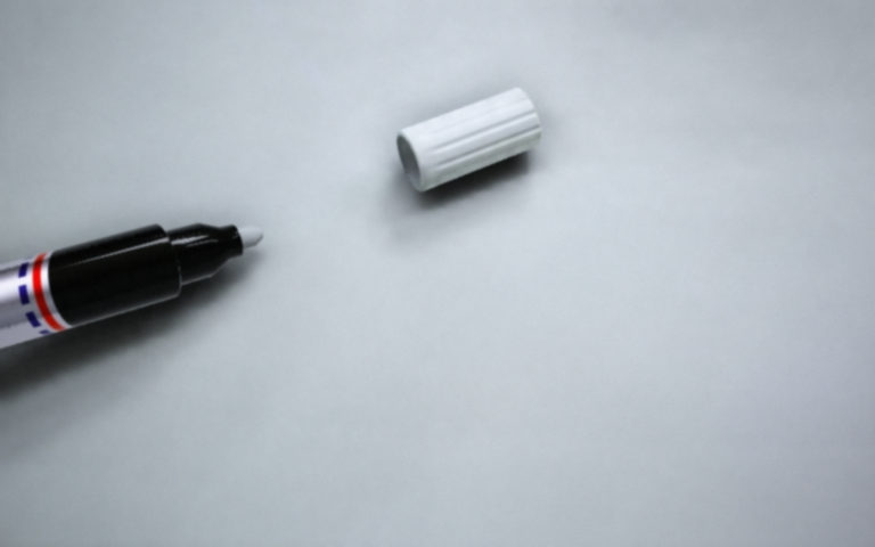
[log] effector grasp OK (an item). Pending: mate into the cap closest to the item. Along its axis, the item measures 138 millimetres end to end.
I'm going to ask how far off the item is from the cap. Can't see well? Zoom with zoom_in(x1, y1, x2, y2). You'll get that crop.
zoom_in(0, 0, 480, 480)
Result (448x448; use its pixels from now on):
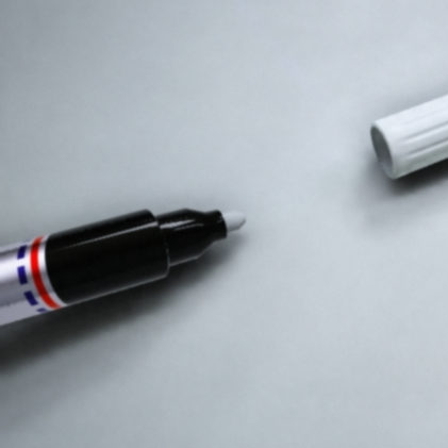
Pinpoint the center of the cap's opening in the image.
[382, 150]
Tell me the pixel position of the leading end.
[246, 217]
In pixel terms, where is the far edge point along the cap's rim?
[376, 153]
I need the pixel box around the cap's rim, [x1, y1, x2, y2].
[371, 126, 393, 175]
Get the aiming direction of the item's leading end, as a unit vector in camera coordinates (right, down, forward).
[0.87, -0.27, 0.41]
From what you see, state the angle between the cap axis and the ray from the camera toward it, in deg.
75°
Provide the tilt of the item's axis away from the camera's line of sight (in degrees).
70°
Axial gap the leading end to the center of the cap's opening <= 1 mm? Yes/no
no
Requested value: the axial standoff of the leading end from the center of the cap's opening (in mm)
33.6 mm
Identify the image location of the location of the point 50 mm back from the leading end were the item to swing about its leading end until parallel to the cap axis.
[25, 301]
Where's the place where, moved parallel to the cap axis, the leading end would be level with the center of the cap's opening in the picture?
[386, 163]
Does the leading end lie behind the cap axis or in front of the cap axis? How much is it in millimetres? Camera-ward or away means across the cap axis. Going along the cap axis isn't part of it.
behind, 0.7 mm
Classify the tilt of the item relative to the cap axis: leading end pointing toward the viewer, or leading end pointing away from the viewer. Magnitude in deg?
away, 10°
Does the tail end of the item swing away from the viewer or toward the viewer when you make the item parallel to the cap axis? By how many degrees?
away, 10°
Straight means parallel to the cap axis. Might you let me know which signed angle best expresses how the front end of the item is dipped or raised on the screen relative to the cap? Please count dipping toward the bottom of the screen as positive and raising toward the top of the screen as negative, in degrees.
+5°
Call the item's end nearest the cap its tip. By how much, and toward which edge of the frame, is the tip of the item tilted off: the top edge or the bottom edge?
5° toward the bottom edge
